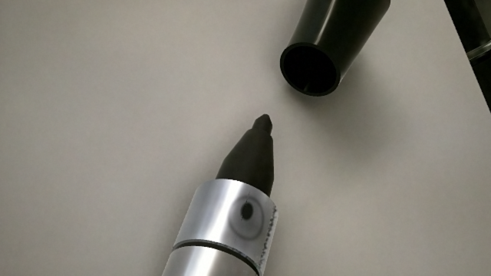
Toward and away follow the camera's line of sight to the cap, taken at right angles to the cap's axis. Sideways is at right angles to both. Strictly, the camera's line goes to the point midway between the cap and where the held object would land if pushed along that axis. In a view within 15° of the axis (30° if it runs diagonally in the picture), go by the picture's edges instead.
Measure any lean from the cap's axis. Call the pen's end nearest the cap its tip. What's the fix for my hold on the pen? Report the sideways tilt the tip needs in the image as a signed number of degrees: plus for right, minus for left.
11°
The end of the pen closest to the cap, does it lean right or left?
It leans left.
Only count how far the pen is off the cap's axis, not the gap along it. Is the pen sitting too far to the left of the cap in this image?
Yes
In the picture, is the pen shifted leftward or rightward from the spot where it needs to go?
It's shifted leftward.
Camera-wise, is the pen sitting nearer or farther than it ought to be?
nearer
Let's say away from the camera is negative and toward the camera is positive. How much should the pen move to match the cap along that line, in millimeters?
-3 mm
